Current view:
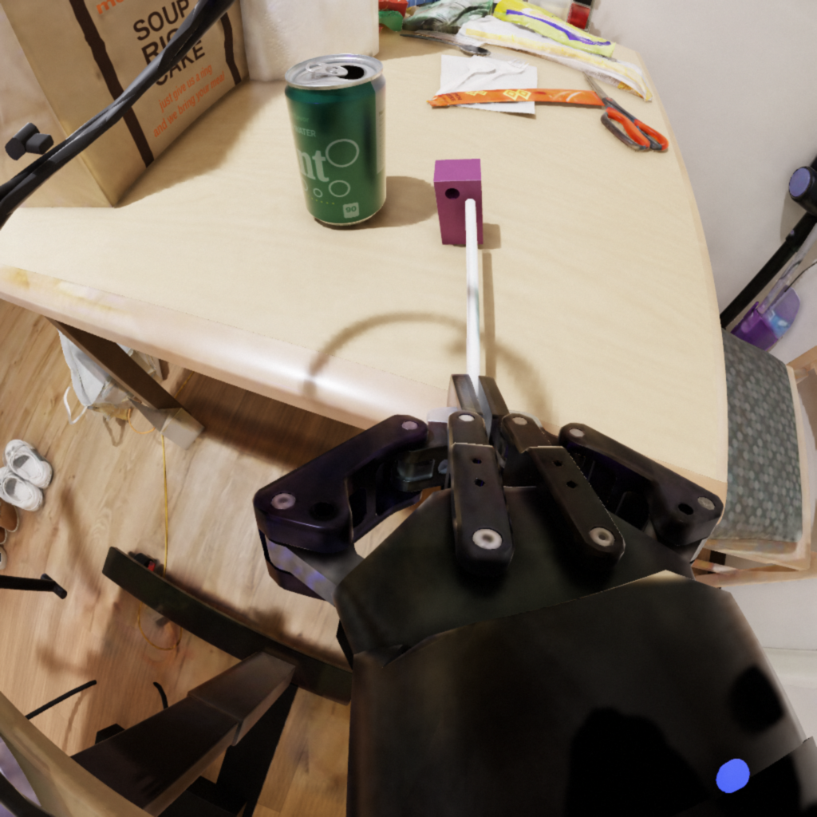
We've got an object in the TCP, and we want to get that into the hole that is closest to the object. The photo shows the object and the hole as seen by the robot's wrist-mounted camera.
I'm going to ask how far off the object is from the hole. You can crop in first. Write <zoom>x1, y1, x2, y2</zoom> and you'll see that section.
<zoom>420, 140, 520, 240</zoom>
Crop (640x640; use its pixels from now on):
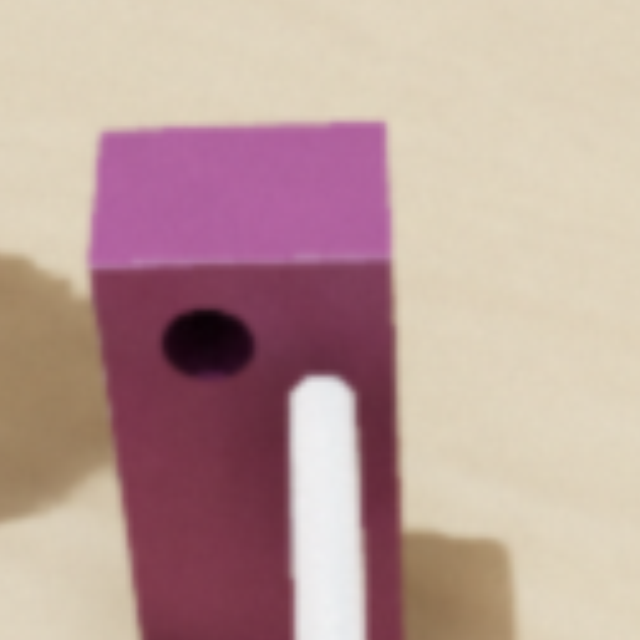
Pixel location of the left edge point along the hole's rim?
(161, 343)
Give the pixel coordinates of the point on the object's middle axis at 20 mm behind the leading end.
(328, 545)
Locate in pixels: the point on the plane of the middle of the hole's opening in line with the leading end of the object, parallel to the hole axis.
(322, 375)
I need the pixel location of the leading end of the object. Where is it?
(322, 401)
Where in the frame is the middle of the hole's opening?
(208, 344)
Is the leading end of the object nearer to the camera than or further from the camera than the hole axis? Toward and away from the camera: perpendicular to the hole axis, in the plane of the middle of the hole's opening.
further
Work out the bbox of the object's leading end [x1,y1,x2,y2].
[289, 376, 354, 425]
